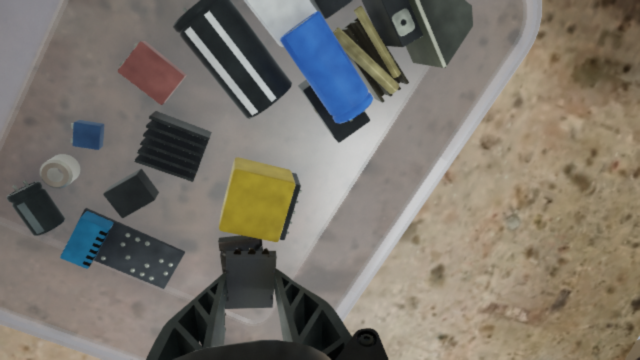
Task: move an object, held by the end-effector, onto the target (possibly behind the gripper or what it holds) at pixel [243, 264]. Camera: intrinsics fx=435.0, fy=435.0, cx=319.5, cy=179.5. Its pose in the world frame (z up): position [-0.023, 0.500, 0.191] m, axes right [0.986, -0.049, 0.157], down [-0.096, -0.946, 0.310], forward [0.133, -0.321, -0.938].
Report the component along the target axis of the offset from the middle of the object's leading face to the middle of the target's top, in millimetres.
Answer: 23

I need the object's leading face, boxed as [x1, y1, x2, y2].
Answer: [225, 250, 275, 301]

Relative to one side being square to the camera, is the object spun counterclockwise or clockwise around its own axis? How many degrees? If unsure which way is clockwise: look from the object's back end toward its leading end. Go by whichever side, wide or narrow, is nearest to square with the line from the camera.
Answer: 4° clockwise

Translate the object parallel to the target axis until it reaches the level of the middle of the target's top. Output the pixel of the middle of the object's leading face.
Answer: (249, 250)

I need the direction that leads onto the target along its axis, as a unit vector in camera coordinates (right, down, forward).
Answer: [-0.16, -0.31, 0.94]

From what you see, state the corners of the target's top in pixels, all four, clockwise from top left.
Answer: (217, 242), (261, 237), (266, 285), (224, 291)

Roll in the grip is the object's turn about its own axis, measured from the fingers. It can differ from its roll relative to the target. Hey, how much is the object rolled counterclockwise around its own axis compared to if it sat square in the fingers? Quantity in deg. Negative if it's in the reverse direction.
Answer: -6

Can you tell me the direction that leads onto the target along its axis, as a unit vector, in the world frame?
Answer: [0.00, 0.00, -1.00]

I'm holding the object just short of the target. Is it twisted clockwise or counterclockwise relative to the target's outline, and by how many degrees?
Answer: Clockwise, 8 degrees.

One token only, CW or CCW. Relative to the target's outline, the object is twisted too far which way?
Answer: CW

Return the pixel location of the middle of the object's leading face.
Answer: (250, 276)

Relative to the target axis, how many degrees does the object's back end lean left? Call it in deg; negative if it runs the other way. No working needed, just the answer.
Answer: -1

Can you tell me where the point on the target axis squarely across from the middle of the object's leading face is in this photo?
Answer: (242, 291)

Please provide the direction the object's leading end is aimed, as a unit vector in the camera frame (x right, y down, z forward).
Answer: [-0.16, -0.43, 0.89]

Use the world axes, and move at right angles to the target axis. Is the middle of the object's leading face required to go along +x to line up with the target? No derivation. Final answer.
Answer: no

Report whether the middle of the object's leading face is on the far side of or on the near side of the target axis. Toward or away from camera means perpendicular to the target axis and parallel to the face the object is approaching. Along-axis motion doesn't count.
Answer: near side

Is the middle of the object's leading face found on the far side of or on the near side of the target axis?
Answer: near side

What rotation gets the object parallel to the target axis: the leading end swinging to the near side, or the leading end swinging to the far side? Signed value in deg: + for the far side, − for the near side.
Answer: 7

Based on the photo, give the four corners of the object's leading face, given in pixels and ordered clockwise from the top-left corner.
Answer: (226, 250), (275, 250), (271, 300), (225, 301)

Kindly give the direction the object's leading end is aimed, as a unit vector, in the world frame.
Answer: [0.00, 0.13, -0.99]

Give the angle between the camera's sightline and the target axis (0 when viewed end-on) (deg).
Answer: 29

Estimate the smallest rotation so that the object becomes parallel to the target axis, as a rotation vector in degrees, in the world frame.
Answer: [-7, 0, 0]
